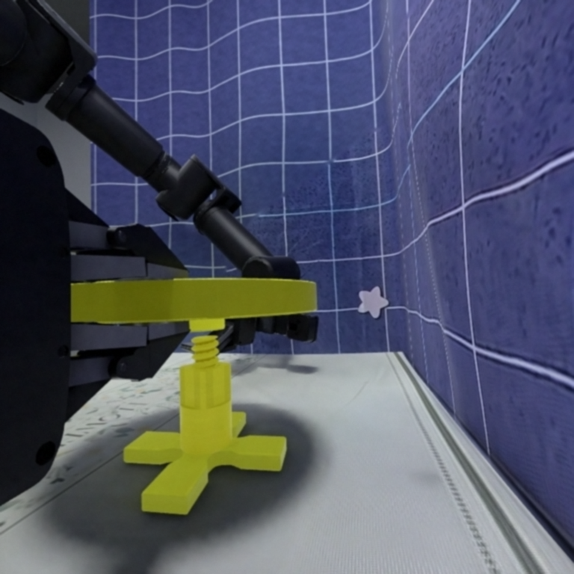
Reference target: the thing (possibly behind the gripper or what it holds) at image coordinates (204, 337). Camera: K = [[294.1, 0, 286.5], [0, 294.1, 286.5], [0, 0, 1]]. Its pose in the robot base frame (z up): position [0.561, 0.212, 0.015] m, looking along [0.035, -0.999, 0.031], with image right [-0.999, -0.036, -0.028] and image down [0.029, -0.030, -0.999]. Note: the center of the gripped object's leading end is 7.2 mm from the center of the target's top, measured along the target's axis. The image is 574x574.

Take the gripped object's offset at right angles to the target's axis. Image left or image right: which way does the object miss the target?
Image left
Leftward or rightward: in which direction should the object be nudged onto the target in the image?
Rightward
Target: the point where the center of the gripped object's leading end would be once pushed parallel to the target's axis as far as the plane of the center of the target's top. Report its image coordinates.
[199, 338]
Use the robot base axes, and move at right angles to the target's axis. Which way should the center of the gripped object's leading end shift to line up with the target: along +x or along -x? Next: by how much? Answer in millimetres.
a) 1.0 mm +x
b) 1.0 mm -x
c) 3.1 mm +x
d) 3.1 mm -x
d
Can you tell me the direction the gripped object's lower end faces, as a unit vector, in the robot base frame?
[-0.01, 0.02, -1.00]
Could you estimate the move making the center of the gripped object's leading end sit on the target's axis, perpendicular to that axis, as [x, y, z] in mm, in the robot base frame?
[-3.1, -5.6, 0.0]
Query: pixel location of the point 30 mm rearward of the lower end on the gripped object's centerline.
[198, 292]
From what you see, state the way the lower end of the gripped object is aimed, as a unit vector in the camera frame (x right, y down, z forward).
[0.03, 1.00, -0.05]
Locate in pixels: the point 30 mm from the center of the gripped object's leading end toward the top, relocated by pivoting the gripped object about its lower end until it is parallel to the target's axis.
[198, 292]
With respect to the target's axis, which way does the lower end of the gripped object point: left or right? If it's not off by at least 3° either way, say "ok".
ok
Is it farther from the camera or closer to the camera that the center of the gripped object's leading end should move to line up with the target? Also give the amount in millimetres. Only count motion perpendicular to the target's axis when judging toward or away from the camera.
Can't tell exactly from this view: probably between 18.0 mm closer and 10.0 mm farther. A closer look or another angle would help.
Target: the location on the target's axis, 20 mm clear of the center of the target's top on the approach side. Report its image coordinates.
[204, 313]
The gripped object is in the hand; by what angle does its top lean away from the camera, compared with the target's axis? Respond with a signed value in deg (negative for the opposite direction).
1
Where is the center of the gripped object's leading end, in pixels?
[198, 329]
